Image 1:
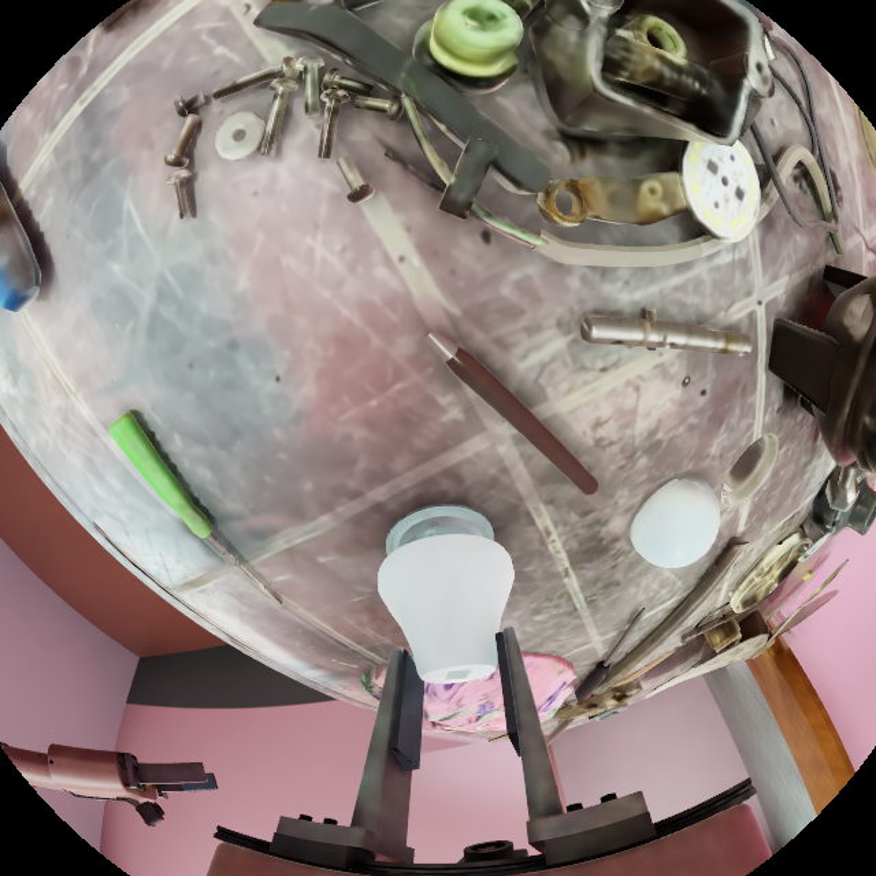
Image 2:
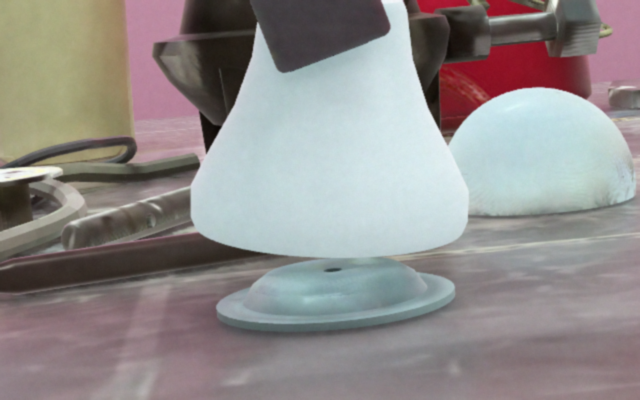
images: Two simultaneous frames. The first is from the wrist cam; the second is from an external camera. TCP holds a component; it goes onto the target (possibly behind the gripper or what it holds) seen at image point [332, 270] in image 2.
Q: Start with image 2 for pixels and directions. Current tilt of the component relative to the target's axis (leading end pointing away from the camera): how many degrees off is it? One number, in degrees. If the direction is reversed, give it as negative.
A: 4
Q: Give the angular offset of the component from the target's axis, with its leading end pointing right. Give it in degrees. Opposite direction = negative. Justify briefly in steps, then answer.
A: Leading end at [328, 224]
30 mm back along its center line: [331, 82]
If it were straight, that would be at [316, 81]
The difference has a component of 15.7 px right
At about 4.84 px/mm, that's 15.7 / 4.84 = 3.2 mm
Its tail end leans asin(3.2 / 30) = 6° that way, so its leading end points left
=> -6
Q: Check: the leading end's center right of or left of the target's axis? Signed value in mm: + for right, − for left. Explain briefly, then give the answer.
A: Leading end at [328, 224], target at [332, 270]
Gap along the axis ≈ 9.9 mm
Pushed straight on, it lands at [333, 270]
Its miss has a component of 0.2 px right
Scale that way ≈ 4.73 px/mm
Offset = 0.2 / 4.73 = 0.0 mm
=> 0.0
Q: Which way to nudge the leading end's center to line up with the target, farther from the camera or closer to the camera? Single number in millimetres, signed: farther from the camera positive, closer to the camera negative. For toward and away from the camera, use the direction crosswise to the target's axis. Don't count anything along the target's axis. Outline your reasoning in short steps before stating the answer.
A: Image 2: leading end at [328, 224], target at [332, 270]
Image 1: leading end at [445, 571], target at [442, 554]
Let g be the gap along the axis, d the offset away from image 2's camera, and s the offset to the right in image 2
s ≈ 0.0 mm
In image 2 it looks 9.7 mm out along the axis: 0.98 g + 0.19 d = 9.7
In image 1 it looks 0.0 mm across the axis (right is positive): 0.94 d + 0.33 s = 0.0
Solving: g = 9.9 mm, d = 0.0 mm
=> 0.0
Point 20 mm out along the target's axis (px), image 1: [448, 590]
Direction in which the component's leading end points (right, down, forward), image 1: [-0.10, -0.63, 0.77]
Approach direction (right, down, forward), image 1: [-0.12, -0.52, 0.84]
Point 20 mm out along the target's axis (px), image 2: [324, 176]
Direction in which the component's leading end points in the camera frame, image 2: [-0.02, 0.98, 0.21]
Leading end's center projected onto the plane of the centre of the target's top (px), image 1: [442, 554]
